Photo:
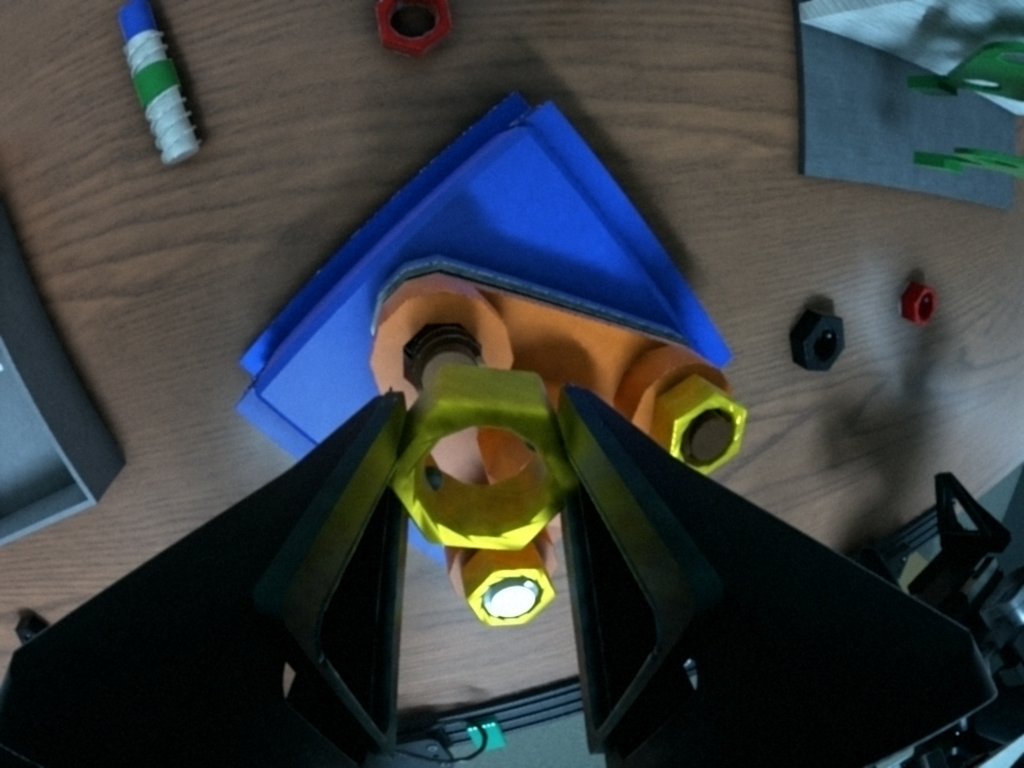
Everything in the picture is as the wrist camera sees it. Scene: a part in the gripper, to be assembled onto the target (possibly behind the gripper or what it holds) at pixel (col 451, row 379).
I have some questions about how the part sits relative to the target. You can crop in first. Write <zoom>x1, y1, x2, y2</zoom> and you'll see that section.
<zoom>320, 240, 620, 540</zoom>
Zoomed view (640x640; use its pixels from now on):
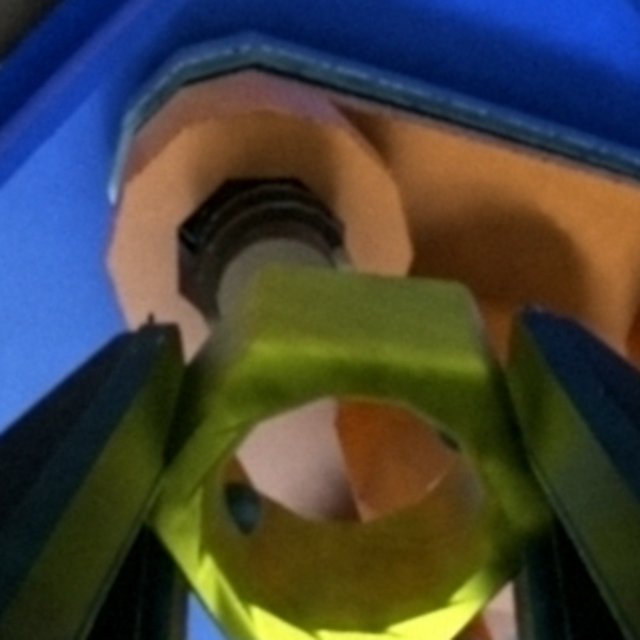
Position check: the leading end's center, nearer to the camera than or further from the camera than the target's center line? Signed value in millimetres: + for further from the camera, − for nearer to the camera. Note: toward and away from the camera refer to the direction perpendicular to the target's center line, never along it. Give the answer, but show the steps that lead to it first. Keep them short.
Leading end at (346,420), target at (279,298)
Gap along the axis ≈ 38.9 mm
Pushed straight on, it lands at (296,267)
Its miss has a component of 24.7 px nearer to the camera
Scale that way ≈ 7.47 px/mm
Offset = 24.7 / 7.47 = 3.3 mm
=> -3.3
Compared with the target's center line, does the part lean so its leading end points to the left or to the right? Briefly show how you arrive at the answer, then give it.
Leading end at (346,420)
10 mm back along its center line: (347,481)
If it were straight, that would be at (365,478)
The difference has a component of 18.2 px to the left
At about 12.01 px/mm, that's 18.2 / 12.01 = 1.5 mm
Its back end leans asin(1.5 / 10) = 9° that way, so its leading end points to the right
=> right
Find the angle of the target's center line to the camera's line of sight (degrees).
23°
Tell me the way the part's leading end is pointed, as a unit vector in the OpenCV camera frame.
[-0.06, -0.41, 0.91]
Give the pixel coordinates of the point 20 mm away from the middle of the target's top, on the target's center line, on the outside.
(298,369)
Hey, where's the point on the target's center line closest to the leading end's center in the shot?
(323,459)
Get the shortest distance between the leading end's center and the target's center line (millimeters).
4.5 mm
